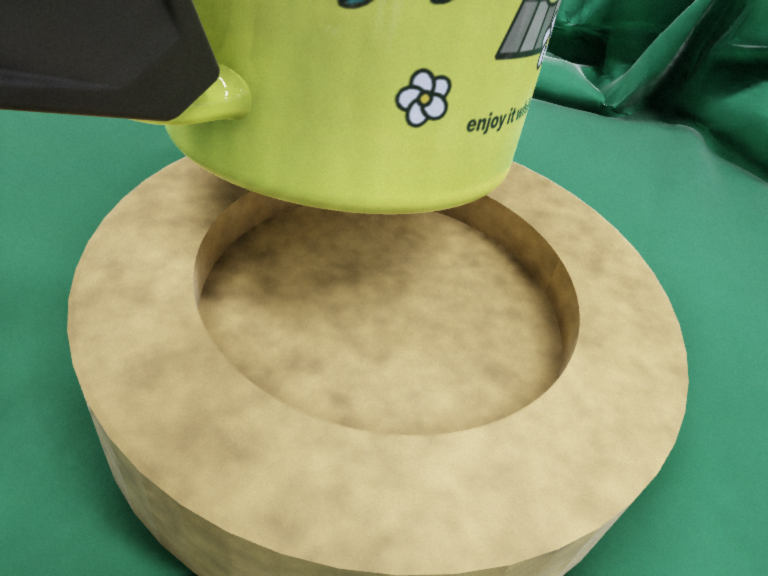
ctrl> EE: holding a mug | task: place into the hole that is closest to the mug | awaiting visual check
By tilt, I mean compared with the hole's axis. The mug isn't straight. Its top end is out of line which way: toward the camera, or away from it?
away
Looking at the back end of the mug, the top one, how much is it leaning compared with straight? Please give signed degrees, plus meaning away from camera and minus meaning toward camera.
+9°
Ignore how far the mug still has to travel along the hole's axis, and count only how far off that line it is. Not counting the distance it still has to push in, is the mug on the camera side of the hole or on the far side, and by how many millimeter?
On the far side, 27.6 mm.
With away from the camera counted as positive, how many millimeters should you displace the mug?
-27.6 mm
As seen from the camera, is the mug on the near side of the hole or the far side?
far
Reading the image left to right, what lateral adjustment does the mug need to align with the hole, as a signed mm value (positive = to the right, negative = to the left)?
+16.1 mm
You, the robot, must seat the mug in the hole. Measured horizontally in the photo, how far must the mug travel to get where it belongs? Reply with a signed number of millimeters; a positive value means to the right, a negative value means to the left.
+16.1 mm
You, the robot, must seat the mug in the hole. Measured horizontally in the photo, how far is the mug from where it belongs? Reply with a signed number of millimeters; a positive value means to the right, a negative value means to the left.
-16.1 mm
